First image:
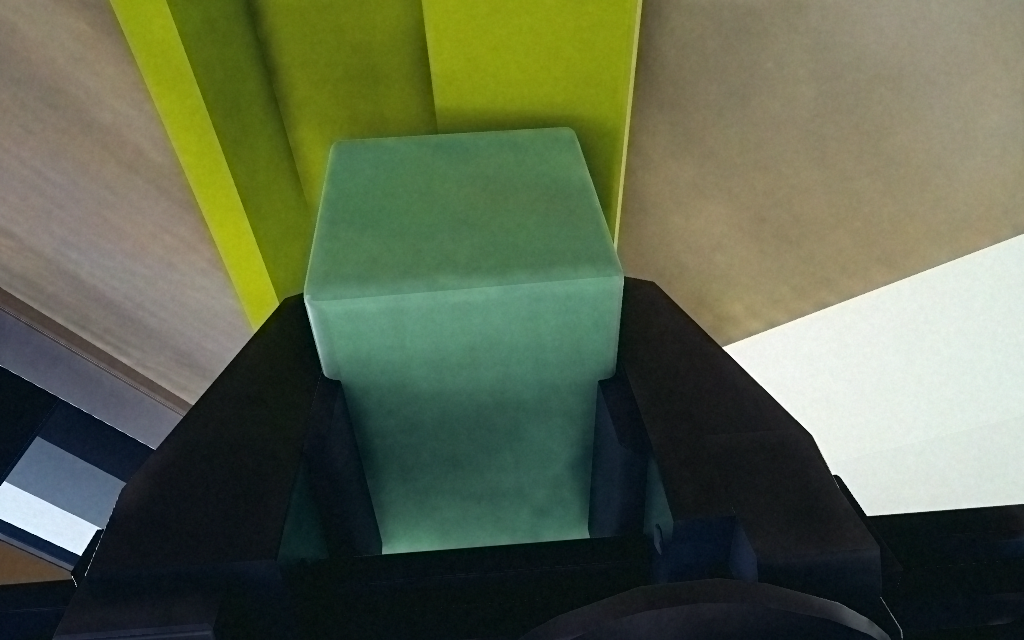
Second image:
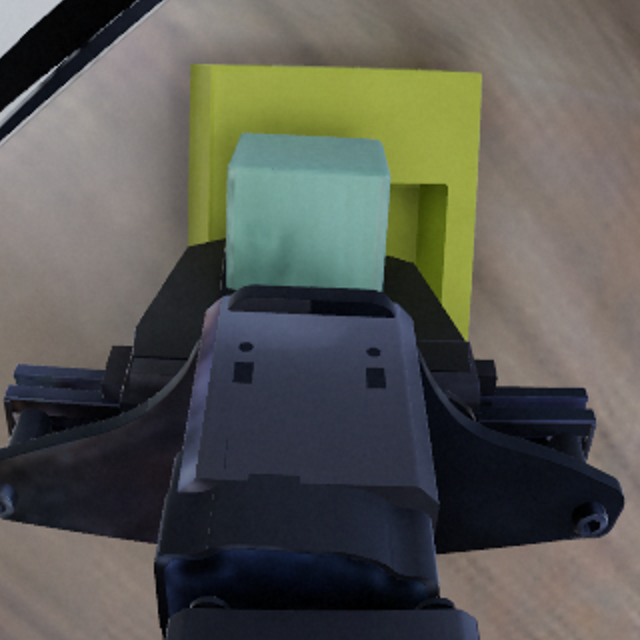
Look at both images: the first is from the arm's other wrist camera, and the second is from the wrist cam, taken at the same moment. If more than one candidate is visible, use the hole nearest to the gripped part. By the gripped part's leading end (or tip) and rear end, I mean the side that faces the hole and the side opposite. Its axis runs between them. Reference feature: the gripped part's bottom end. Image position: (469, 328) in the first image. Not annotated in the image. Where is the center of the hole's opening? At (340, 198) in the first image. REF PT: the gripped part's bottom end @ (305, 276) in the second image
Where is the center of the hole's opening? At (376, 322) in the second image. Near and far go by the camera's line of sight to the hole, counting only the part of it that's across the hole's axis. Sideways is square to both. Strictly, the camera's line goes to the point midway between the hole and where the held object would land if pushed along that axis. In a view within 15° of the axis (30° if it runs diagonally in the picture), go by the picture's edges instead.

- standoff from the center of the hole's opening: 10 mm
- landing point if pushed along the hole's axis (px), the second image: (293, 267)
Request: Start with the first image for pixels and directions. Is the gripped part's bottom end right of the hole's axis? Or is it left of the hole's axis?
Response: right
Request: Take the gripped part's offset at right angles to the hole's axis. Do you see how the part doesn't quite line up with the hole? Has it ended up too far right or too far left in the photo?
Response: It's ended up too far right.
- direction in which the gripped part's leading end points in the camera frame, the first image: [-0.08, -0.65, 0.76]
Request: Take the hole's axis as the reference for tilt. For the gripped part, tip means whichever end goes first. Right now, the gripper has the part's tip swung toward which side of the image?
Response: Left
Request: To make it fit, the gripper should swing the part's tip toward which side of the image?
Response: Right
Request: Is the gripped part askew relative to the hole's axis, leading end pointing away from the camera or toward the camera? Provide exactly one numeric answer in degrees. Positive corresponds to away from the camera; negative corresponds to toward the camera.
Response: 13
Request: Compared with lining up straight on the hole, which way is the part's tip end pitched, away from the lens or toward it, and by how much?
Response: Away from the lens, 13°
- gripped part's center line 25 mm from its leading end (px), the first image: (477, 467)
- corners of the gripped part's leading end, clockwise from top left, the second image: (240, 131), (382, 137), (364, 408), (234, 403)
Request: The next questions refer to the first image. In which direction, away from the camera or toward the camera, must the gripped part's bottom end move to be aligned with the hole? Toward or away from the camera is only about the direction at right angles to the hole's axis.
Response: toward
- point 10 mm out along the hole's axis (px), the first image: (315, 245)
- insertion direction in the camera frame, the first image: [0.18, -0.73, 0.66]
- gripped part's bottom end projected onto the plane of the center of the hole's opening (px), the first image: (483, 281)
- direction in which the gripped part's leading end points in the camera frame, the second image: [-0.01, -0.29, 0.96]
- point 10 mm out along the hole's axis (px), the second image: (391, 333)
